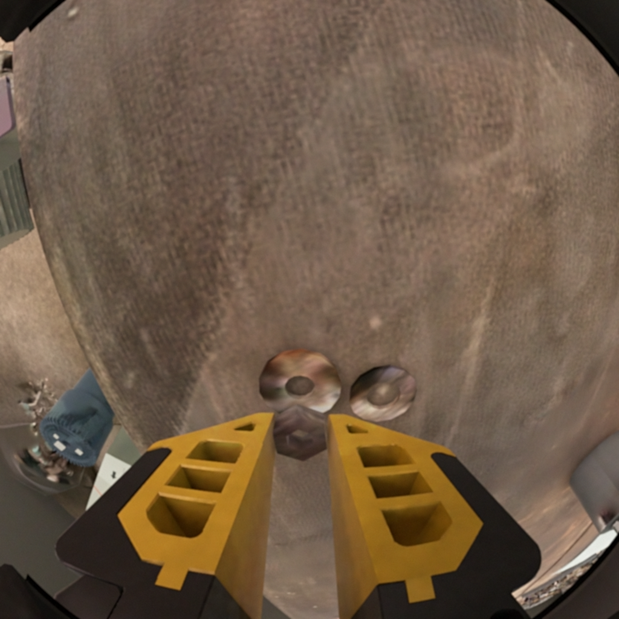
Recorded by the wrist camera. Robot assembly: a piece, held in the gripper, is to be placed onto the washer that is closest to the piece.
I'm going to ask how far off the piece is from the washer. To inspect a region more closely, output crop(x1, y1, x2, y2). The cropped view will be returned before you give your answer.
crop(210, 310, 370, 470)
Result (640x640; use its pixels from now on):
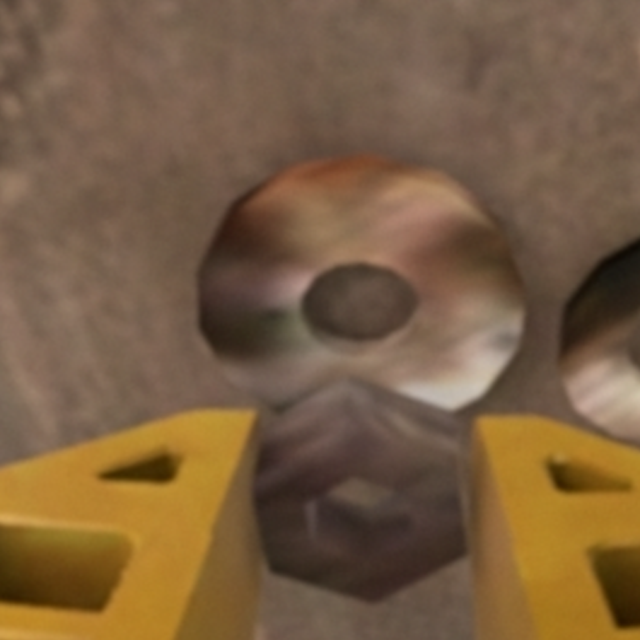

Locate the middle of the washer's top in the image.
[360, 310]

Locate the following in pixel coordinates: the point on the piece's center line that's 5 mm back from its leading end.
[360, 506]

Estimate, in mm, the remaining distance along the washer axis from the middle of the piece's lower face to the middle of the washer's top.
20 mm

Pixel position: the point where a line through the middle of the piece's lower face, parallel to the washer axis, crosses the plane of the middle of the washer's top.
[361, 314]

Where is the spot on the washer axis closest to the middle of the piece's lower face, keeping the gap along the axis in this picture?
[360, 461]

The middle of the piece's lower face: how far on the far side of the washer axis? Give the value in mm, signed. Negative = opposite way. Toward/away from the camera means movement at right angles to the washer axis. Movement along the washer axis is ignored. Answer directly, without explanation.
0

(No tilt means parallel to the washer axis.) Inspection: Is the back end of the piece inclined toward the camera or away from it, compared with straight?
The back end is inclined 5° toward the camera.

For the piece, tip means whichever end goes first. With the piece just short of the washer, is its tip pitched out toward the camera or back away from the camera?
Back away from the camera

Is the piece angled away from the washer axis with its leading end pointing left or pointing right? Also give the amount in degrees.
Right, 1 deg

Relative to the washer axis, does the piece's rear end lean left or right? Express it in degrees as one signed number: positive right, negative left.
-1
